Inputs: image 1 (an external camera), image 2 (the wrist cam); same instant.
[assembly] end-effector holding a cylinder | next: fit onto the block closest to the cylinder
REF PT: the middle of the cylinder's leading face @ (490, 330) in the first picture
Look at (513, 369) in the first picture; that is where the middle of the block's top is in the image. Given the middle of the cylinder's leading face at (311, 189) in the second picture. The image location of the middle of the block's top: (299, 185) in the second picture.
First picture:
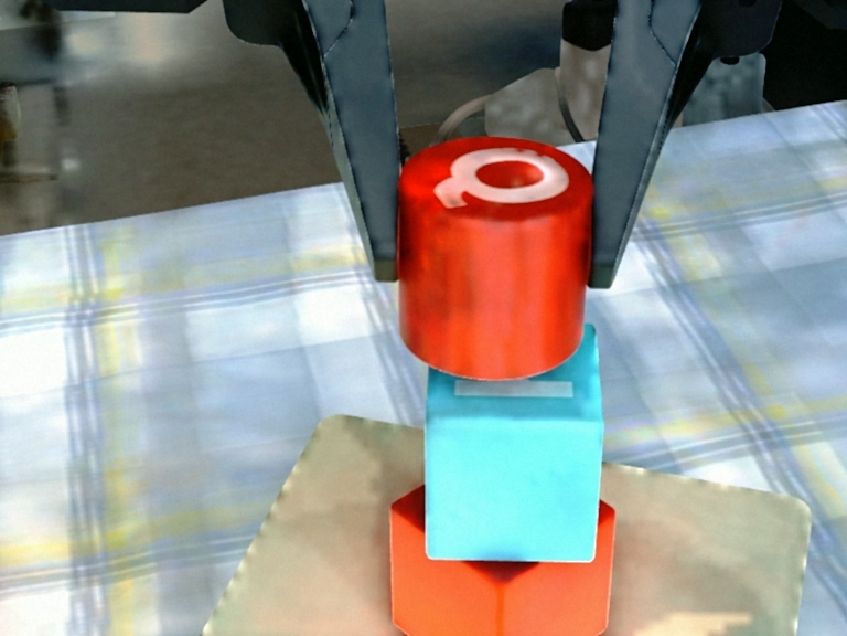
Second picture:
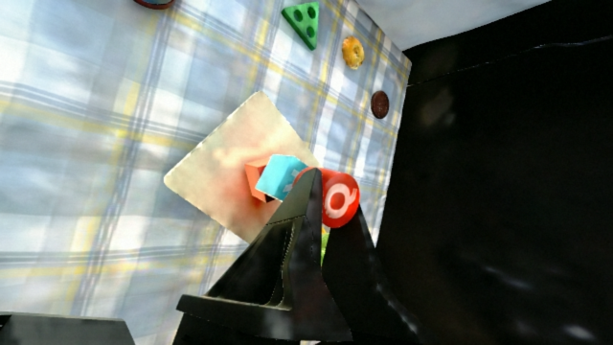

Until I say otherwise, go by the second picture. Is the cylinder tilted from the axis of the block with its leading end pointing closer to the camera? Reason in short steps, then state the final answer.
If it were straight, the cylinder would be seen about 39° from end-on
It's seen about 37° from end-on
Its back end leans 39 - 37 = 2° closer to the camera, so its leading end points farther from the camera
Answer: no

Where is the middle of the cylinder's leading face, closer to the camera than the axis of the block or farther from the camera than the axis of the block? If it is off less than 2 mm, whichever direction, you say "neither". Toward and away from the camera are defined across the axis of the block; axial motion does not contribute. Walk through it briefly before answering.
The second picture: leading end at (311, 189), block at (299, 185)
The first picture: leading end at (490, 330), block at (513, 369)
Let g be the gap along the axis, d the offset away from the second picture's camera, and s the offset downward in the second picture
s ≈ 0.6 mm
In the second picture it looks 7.9 mm out along the axis: 0.58 g + 0.81 d = 7.9
In the first picture it looks 6.2 mm out along the axis: 0.8 g - 0.14 d + 0.58 s = 6.2
Solving: g = 8.0 mm, d = 4.0 mm
Answer: farther

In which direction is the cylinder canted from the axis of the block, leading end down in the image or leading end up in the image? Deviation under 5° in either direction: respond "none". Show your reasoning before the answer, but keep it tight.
Leading end at (311, 189)
20 mm back along its center line: (330, 197)
If it were straight, that would be at (332, 195)
The difference has a component of 1.9 px down in the image
At about 1.75 px/mm, that's 1.9 / 1.75 = 1.1 mm
Its back end leans asin(1.1 / 20) = 3° that way, so its leading end points up in the image
Answer: none

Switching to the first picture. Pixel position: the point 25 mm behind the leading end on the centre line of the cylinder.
(495, 195)

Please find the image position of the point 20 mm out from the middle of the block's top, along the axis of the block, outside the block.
(516, 269)

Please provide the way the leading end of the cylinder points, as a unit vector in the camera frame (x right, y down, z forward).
[-0.01, 0.85, 0.52]

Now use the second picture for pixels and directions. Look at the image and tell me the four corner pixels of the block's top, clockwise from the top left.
(293, 155), (322, 175), (305, 212), (272, 196)

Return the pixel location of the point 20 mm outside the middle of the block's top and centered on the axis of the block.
(318, 190)

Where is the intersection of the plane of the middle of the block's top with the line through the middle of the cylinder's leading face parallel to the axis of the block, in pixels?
(304, 187)

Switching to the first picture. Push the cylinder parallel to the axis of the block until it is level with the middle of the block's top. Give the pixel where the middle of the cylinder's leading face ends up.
(489, 369)
